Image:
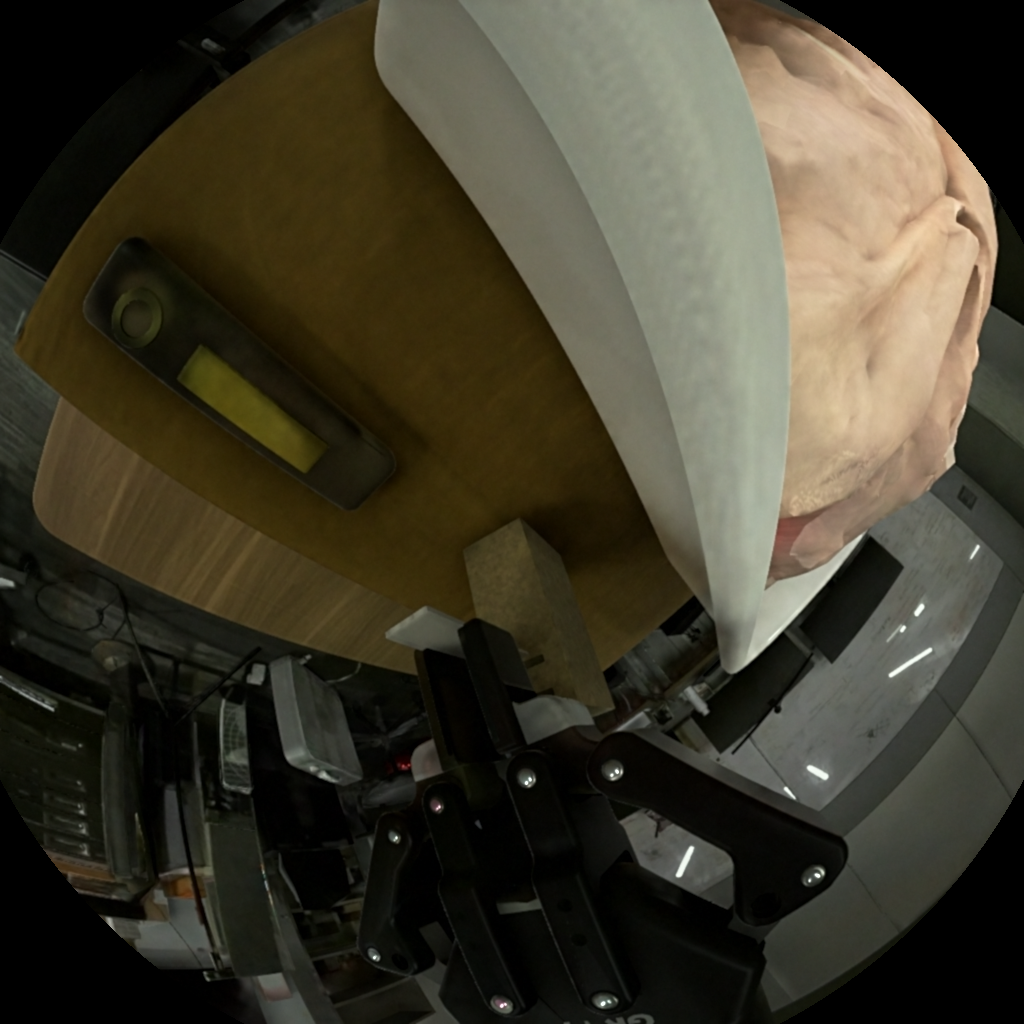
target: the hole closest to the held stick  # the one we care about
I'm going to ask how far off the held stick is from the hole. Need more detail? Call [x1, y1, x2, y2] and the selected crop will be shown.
[410, 560, 610, 760]
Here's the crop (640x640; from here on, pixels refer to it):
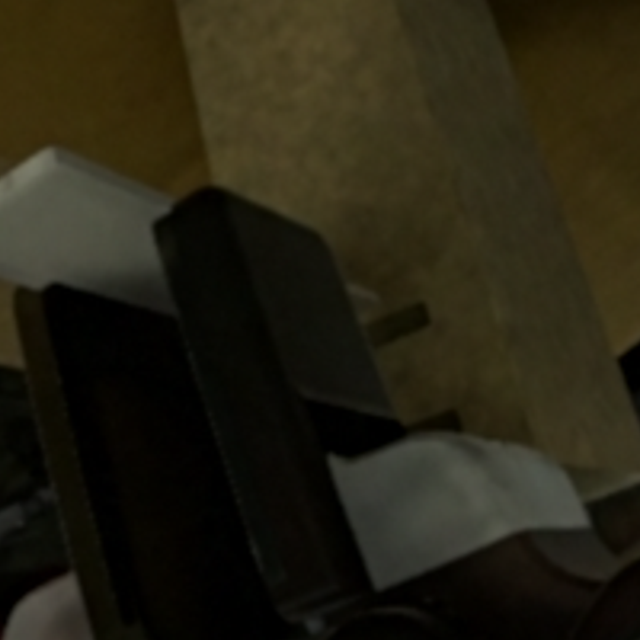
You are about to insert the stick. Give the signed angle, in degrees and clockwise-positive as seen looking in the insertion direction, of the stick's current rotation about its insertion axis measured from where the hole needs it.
-7°
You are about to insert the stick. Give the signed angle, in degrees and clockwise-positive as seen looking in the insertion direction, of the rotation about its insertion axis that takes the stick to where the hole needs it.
+7°
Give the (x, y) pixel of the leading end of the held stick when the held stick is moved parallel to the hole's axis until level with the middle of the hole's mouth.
[346, 326]
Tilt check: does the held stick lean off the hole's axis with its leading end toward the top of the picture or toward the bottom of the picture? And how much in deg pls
0°
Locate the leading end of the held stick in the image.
[336, 323]
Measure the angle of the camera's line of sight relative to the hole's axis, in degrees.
30°
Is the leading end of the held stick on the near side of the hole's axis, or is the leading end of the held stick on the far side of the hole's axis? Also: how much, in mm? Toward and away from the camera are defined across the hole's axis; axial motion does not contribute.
far side, 2.8 mm
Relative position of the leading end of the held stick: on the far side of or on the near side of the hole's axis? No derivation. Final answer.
far side
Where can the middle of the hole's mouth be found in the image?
[365, 338]
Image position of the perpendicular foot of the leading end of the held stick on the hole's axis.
[355, 335]
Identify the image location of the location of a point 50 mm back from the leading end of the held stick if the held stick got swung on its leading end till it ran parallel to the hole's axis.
[36, 215]
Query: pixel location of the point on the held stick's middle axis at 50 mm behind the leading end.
[34, 216]
